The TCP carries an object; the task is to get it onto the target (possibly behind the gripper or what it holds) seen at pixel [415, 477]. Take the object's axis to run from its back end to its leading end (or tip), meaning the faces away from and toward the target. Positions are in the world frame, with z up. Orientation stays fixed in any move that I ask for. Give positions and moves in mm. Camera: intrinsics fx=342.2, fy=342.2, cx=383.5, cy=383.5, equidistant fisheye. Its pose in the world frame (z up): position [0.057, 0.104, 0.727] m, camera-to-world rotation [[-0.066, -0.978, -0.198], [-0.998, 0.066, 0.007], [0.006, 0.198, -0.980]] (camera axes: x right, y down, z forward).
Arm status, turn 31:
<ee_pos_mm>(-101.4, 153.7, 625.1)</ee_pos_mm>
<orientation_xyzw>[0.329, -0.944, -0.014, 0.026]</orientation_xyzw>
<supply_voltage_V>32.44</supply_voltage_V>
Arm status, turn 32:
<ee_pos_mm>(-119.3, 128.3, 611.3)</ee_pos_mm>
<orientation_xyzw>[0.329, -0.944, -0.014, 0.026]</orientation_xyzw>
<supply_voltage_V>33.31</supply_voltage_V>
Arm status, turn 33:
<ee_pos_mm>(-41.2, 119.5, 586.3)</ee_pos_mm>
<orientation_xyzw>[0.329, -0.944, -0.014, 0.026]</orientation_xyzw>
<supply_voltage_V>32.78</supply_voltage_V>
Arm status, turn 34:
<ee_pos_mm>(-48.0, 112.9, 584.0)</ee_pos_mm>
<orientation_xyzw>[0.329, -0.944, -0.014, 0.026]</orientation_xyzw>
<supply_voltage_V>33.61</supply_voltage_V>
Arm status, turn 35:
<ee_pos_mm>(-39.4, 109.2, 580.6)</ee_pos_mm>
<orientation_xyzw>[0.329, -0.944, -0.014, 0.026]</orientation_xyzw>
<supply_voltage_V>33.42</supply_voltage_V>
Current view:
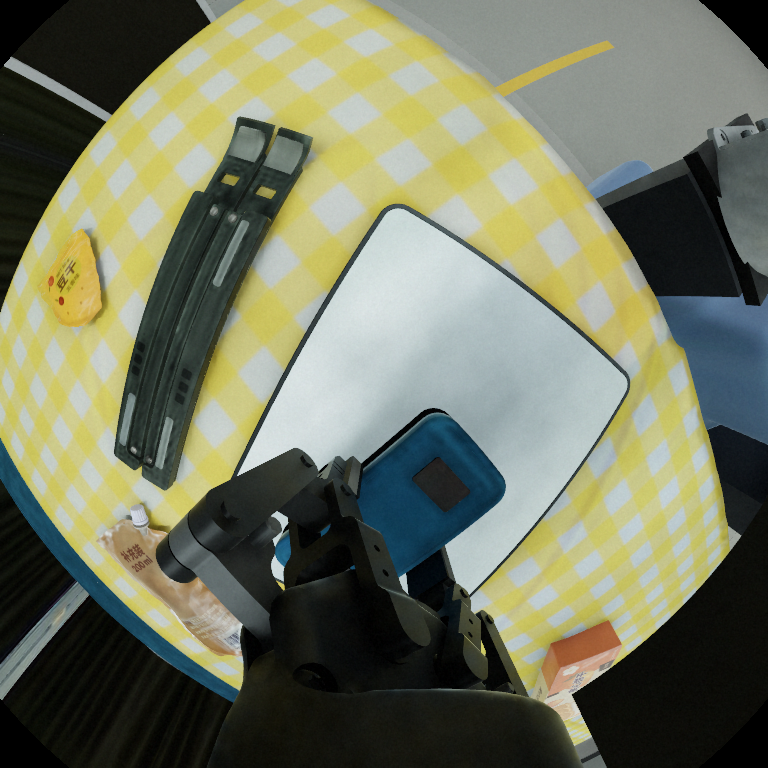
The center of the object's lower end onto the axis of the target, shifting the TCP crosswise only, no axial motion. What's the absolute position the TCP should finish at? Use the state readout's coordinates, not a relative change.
(-54.7, 88.5, 580.6)
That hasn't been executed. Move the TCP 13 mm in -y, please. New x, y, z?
(-39.4, 96.2, 580.6)
